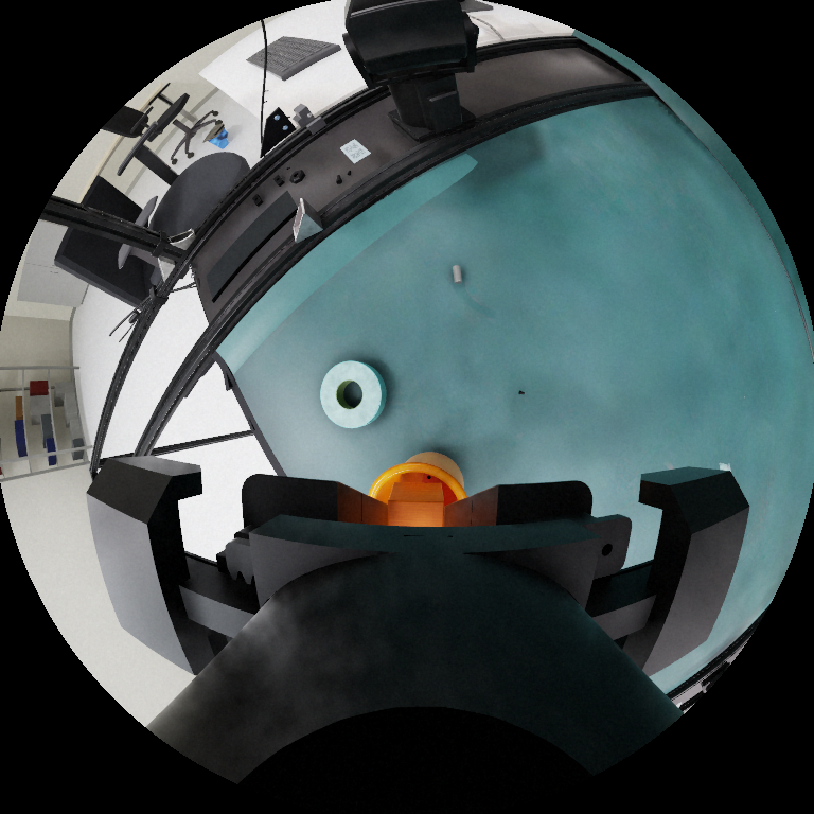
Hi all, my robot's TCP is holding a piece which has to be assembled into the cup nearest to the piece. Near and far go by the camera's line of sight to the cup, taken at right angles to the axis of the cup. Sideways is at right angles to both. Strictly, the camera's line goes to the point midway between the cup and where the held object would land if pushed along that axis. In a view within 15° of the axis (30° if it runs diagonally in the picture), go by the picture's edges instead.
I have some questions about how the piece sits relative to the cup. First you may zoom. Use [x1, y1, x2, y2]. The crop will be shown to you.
[330, 360, 550, 580]
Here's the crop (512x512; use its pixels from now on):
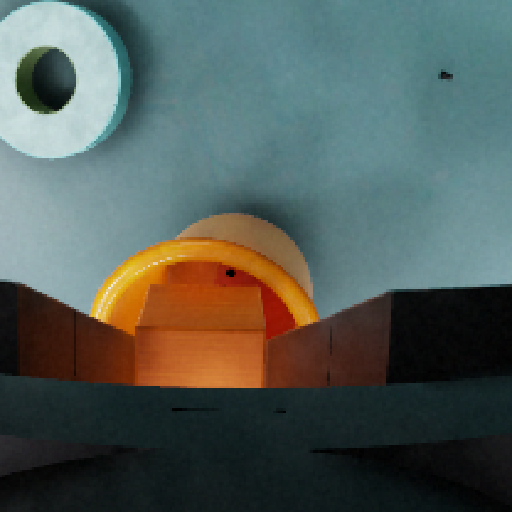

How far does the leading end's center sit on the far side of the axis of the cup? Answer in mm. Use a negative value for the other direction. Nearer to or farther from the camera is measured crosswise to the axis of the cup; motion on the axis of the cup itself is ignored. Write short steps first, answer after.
Leading end at (203, 334), cup at (201, 359)
Gap along the axis ≈ 2.4 mm
Pushed straight in, it lands at (204, 330)
Its miss has a component of 27.6 px closer to the camera
Scale that way ≈ 3.72 px/mm
Offset = 27.6 / 3.72 = 7.4 mm
=> -7.4

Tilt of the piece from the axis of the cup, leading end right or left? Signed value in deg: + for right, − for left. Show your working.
Leading end at (203, 334)
20 mm back along its center line: (200, 373)
If it were straight, that would be at (184, 370)
The difference has a component of 15.9 px right
At about 4.83 px/mm, that's 15.9 / 4.83 = 3.3 mm
Its back end leans asin(3.3 / 20) = 9° that way, so its leading end points left
=> -9

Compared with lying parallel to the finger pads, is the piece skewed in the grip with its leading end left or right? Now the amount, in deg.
1° right

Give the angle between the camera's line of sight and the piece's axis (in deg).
24

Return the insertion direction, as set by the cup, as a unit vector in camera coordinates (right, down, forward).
[0.22, -0.06, 0.97]

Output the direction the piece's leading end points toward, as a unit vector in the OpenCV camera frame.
[0.06, -0.09, 0.99]

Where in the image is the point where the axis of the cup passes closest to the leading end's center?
(199, 363)
